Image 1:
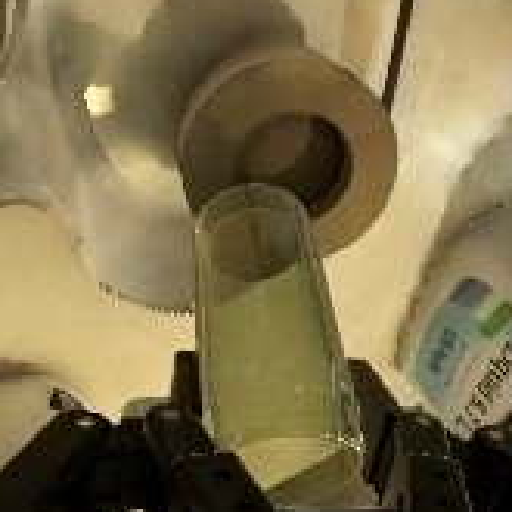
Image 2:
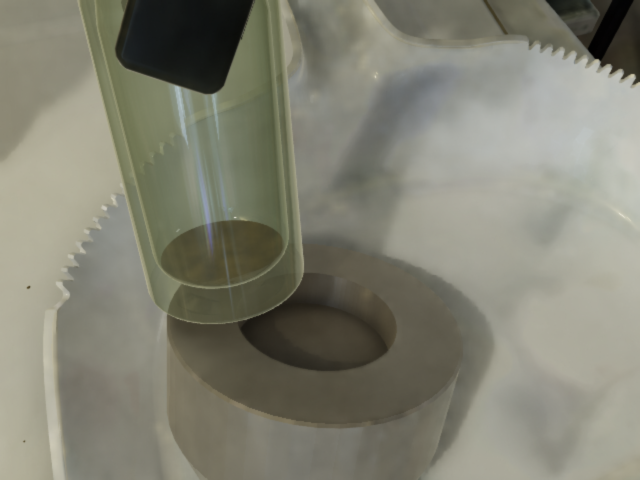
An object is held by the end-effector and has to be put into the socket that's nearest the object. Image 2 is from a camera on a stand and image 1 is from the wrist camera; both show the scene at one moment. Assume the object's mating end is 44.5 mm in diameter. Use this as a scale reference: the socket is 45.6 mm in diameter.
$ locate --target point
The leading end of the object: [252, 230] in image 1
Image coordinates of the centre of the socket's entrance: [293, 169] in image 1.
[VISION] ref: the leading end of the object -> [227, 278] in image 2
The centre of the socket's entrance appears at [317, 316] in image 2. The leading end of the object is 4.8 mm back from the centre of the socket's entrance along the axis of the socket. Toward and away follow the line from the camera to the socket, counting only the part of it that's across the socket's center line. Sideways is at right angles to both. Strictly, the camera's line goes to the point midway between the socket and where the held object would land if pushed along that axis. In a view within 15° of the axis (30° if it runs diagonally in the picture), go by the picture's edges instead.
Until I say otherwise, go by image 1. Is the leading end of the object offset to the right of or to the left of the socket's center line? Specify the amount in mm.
Left, 22.9 mm
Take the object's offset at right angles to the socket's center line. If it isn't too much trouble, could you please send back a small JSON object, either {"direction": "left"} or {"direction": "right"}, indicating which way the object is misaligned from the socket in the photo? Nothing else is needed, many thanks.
{"direction": "left"}
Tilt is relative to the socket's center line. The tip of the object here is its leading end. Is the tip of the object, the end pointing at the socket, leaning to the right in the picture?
Yes
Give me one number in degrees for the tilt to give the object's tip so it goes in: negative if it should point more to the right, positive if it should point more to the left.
+5°
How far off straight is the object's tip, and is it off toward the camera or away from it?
9°, toward the camera
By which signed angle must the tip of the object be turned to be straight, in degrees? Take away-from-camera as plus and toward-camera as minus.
+9°
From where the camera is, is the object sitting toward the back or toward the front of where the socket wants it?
back
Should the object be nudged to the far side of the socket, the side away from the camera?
No
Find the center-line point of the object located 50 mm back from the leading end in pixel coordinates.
[266, 329]
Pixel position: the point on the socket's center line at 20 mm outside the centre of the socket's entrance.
[305, 191]
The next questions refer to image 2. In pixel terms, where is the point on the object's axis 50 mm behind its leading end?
[200, 113]
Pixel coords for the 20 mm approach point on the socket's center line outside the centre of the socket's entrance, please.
[325, 256]
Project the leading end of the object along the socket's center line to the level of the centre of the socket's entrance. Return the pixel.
[226, 292]
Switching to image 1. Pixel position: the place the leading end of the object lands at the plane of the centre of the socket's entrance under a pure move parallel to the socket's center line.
[250, 225]
